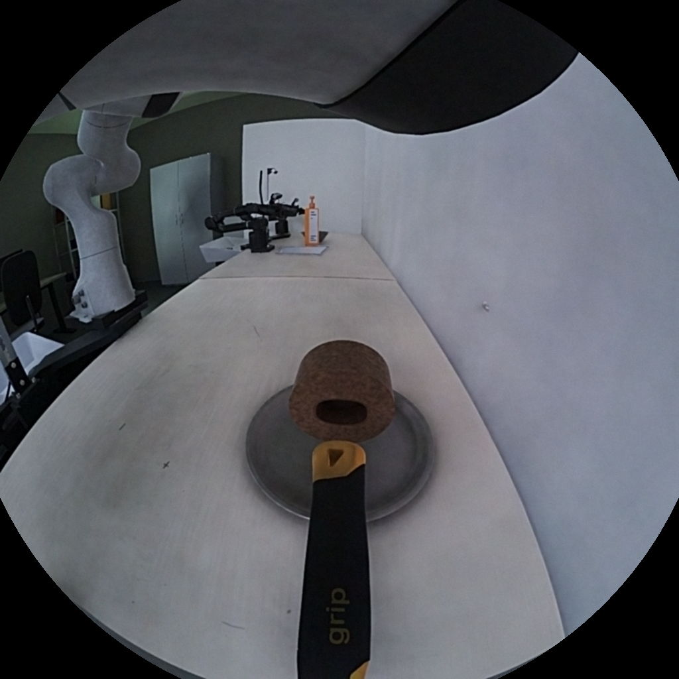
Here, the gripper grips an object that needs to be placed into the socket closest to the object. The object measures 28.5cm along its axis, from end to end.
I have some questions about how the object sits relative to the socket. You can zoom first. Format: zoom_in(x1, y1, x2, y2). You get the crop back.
zoom_in(190, 350, 490, 650)
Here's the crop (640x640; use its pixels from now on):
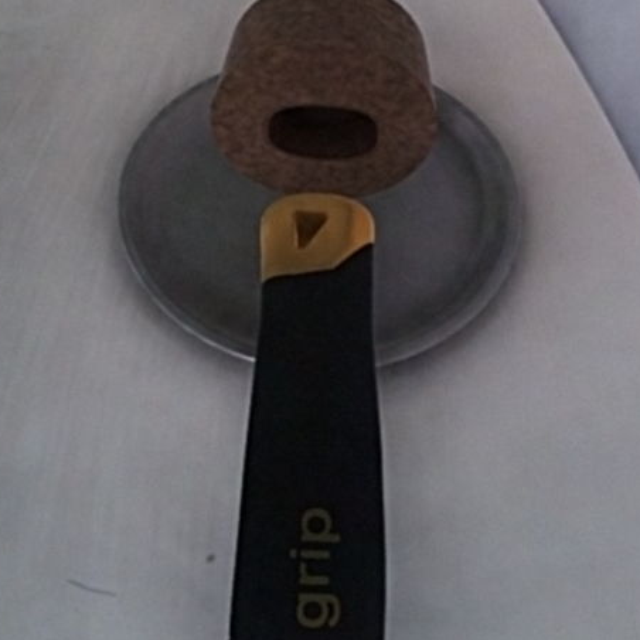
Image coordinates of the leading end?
(317, 209)
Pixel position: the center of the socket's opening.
(322, 133)
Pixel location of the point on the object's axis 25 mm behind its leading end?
(315, 268)
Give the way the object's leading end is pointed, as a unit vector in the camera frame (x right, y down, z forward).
[0.03, -0.40, 0.92]
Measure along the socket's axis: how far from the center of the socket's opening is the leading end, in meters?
0.029 m
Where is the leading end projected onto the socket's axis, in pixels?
(318, 196)
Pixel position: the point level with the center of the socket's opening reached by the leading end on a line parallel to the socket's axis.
(322, 147)
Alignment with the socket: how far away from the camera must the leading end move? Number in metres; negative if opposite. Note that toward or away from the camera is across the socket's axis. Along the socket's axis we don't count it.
-0.008
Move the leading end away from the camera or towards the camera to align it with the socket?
towards
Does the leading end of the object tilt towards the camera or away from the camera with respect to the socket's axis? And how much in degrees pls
6° away
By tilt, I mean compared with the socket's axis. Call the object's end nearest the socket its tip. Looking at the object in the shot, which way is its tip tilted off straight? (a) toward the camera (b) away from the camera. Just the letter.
b
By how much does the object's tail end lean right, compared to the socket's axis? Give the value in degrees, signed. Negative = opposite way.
1
